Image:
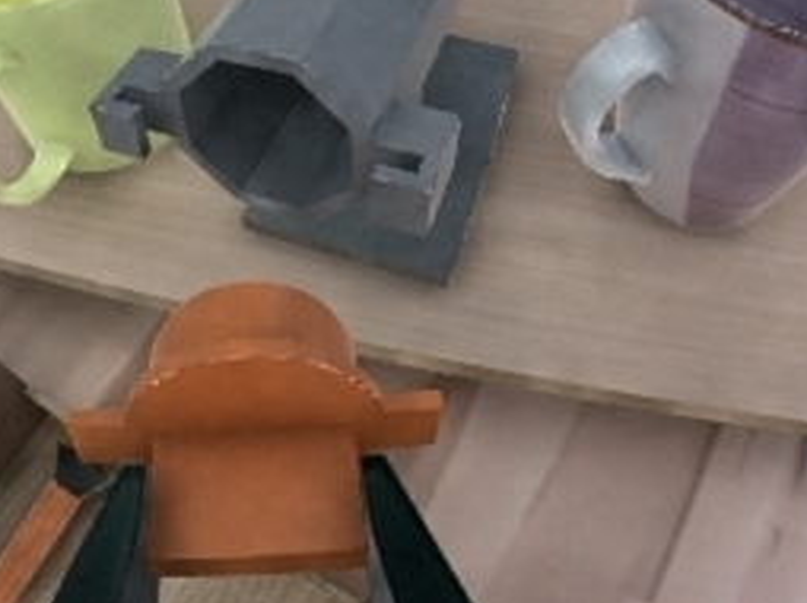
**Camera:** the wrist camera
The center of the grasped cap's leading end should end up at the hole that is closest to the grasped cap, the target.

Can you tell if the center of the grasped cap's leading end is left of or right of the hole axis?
Right
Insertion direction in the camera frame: [0.40, -0.72, 0.57]
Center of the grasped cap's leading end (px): (252, 346)
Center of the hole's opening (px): (264, 139)
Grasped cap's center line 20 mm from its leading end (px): (254, 431)
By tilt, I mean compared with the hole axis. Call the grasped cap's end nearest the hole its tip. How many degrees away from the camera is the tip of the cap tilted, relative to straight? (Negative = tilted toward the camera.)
21°
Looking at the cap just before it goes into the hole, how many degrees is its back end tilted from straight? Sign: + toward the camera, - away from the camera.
+21°
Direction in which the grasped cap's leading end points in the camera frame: [-0.05, -0.63, 0.78]
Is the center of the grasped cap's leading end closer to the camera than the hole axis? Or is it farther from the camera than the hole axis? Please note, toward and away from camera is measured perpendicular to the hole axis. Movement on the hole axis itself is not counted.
Farther
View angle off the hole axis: 51 deg
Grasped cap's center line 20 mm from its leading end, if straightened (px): (206, 433)
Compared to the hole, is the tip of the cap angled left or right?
Left.
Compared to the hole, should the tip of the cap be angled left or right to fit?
Right.
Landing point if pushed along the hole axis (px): (329, 198)
